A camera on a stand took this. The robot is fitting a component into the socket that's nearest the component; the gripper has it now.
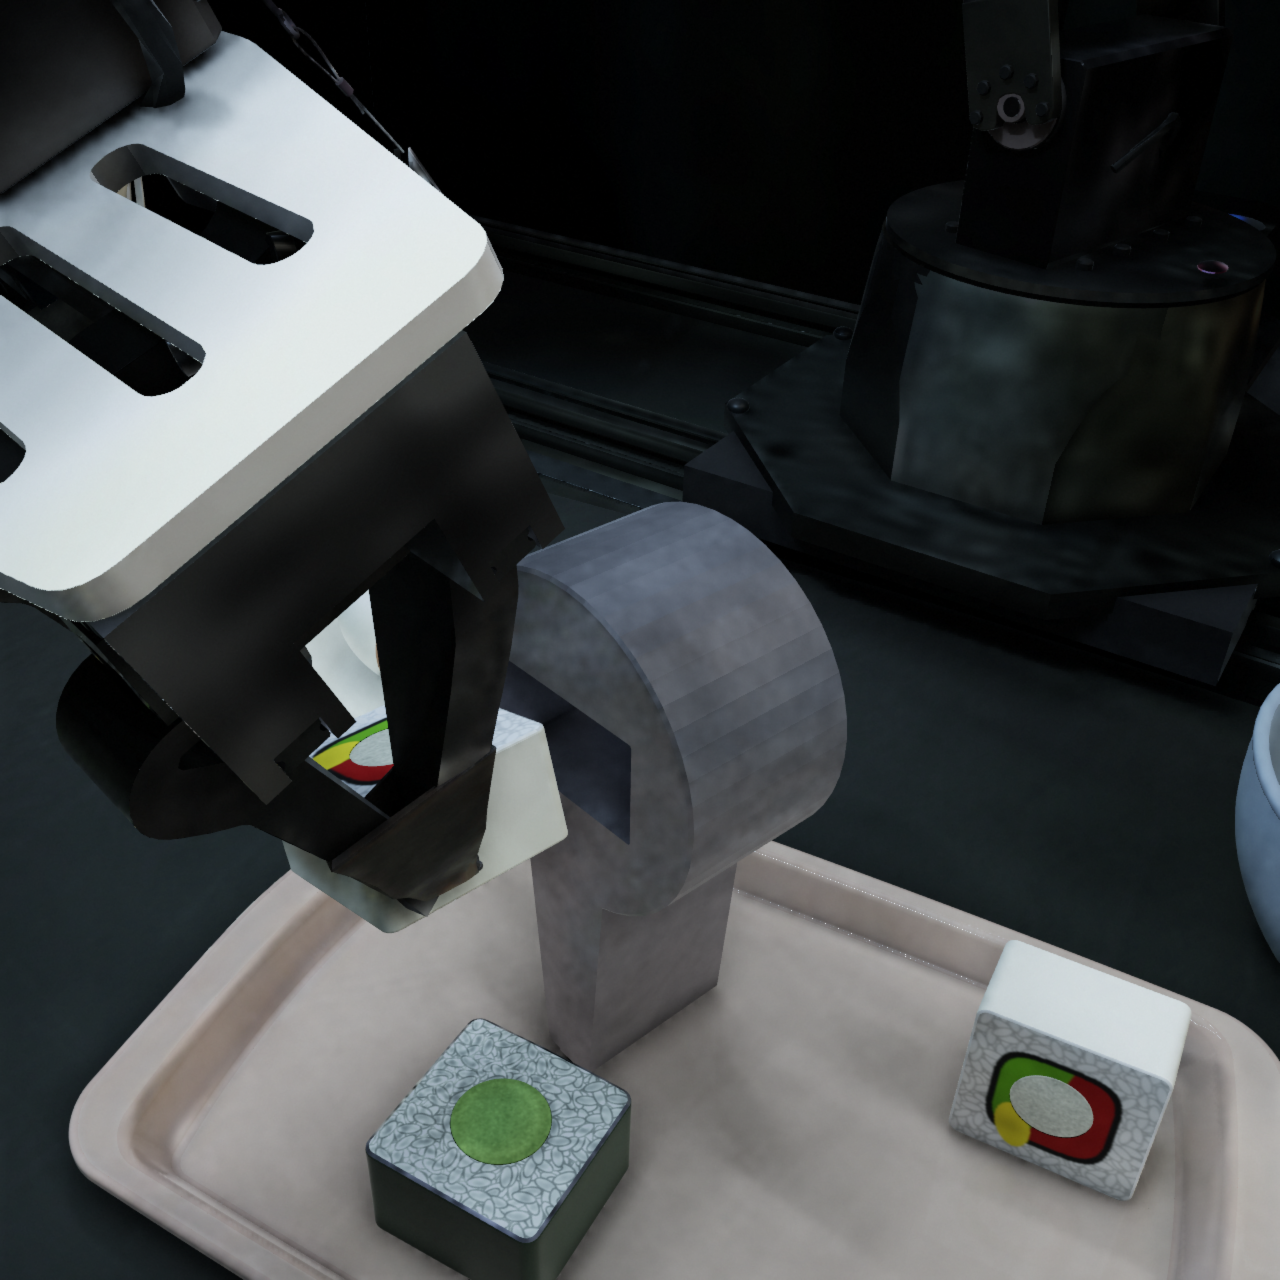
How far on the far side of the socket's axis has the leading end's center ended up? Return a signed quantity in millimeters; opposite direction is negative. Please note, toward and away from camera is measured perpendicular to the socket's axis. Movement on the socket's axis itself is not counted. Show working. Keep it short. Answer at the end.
Leading end at (500, 754), socket at (560, 746)
Gap along the axis ≈ 10.4 mm
Pushed straight in, it lands at (546, 732)
Its miss has a component of 7.1 px further from the camera
Scale that way ≈ 2.68 px/mm
Offset = 7.1 / 2.68 = 2.6 mm
Answer: 2.6
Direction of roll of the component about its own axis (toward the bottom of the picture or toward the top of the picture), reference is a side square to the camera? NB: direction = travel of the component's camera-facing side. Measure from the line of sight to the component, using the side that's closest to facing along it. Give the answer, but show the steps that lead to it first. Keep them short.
Across its leading end, its midline runs from (487, 701) to (513, 806)
Square to the camera, that would run from (474, 702) to (526, 807)
So it's rolled about 27° toward the bottom of the picture
Answer: down
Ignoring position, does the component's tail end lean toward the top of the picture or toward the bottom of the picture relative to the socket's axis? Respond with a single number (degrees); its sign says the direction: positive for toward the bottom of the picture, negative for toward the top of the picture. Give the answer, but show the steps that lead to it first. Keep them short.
Leading end at (500, 754)
10 mm back along its center line: (454, 778)
If it were straight, that would be at (454, 777)
The difference has a component of 0.4 px toward the bottom of the picture
At about 5.71 px/mm, that's 0.4 / 5.71 = 0.1 mm
Its tail end leans asin(0.1 / 10) = 1° that way, so its leading end points toward the top of the picture
Answer: 1
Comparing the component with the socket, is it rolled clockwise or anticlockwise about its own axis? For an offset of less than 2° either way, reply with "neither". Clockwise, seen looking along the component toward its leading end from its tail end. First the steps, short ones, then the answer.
Across its leading end, its midline runs from (487, 701) to (513, 806)
Matched to the socket, that would run from (497, 707) to (503, 800)
So it's rolled about 16° anticlockwise
Answer: anticlockwise
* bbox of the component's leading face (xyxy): [433, 681, 574, 834]
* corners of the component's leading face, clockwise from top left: (433, 681), (548, 723), (574, 834), (458, 781)
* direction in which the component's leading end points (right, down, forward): [0.75, -0.36, 0.56]
